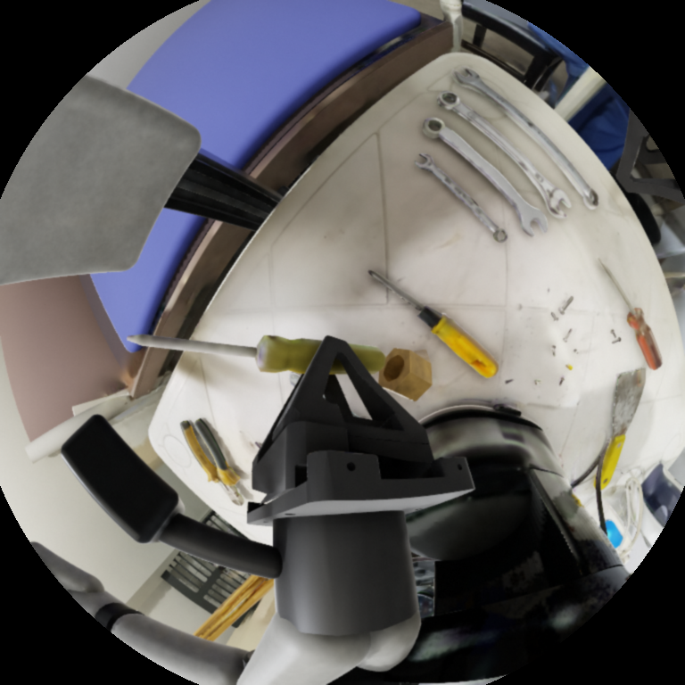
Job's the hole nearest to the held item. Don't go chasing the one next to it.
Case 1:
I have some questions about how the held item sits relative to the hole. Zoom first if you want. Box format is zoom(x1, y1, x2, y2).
zoom(330, 300, 430, 400)
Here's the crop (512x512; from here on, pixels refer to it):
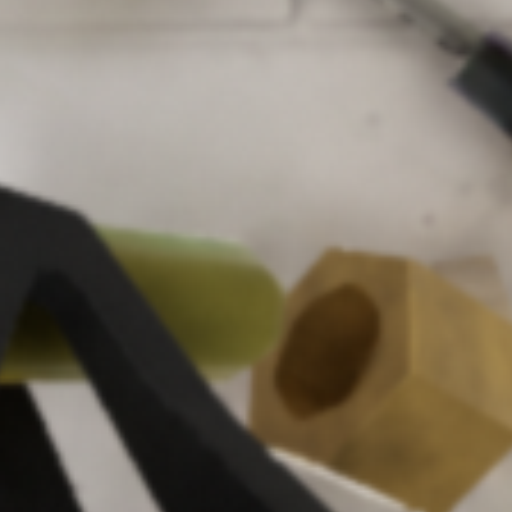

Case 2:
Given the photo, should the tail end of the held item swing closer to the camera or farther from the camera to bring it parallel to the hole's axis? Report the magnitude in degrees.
Farther, 10°

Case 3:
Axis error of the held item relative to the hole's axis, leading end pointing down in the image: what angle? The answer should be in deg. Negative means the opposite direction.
-18

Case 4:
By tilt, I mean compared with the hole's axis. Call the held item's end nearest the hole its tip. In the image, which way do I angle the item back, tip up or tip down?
Tip down

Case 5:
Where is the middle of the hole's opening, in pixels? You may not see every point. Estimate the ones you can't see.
(326, 350)

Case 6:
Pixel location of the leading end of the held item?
(258, 312)

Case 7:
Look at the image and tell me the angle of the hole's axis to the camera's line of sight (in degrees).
51°

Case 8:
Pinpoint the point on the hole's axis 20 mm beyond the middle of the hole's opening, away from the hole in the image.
(229, 297)

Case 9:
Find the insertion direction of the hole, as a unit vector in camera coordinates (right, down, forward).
[0.79, 0.43, 0.45]

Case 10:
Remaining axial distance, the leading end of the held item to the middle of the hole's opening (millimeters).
14.3 mm

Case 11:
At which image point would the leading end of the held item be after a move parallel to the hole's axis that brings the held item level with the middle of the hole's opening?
(326, 350)

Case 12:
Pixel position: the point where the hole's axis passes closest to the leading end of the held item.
(258, 313)
